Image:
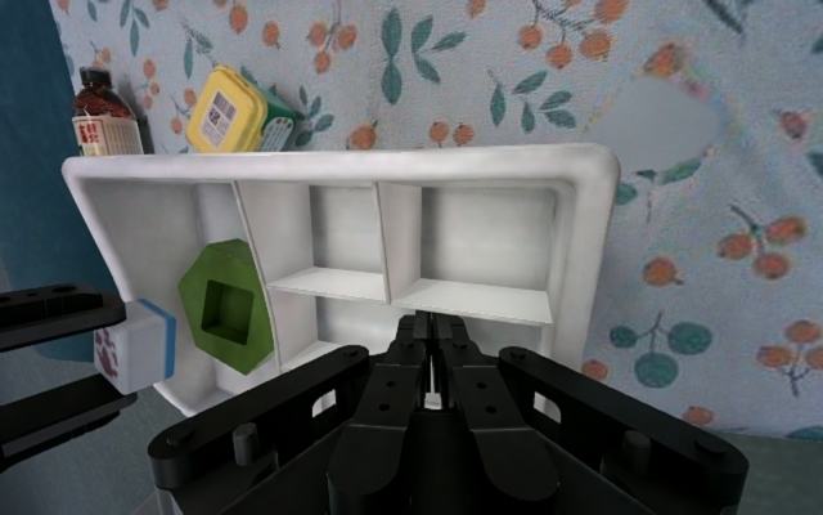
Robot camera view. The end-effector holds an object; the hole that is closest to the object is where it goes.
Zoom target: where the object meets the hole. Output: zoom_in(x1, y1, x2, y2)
zoom_in(60, 210, 300, 450)
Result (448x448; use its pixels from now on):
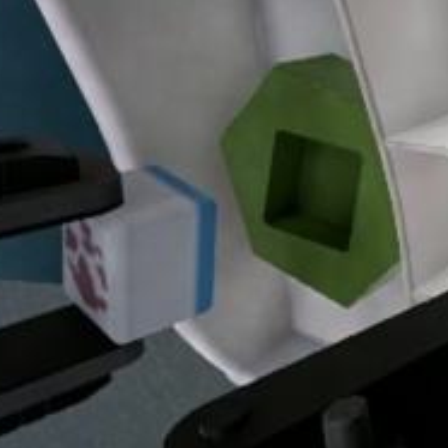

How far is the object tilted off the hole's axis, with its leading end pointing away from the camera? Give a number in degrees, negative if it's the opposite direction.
-10

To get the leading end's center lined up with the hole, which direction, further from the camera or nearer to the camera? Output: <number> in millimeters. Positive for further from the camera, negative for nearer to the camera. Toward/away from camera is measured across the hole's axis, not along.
-2.8

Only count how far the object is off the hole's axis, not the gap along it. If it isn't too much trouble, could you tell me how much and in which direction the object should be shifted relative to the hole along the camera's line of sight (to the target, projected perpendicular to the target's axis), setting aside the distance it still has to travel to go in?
2.8 mm toward the camera

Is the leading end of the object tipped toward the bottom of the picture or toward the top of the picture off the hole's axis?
Down

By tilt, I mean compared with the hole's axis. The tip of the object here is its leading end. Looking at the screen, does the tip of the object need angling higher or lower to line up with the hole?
Higher
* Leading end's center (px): (186, 234)
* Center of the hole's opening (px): (310, 190)
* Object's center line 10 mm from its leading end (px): (136, 249)
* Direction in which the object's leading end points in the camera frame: [0.53, -0.15, 0.83]

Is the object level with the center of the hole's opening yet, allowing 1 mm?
No
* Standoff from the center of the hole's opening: 32.3 mm
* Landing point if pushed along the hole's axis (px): (301, 187)
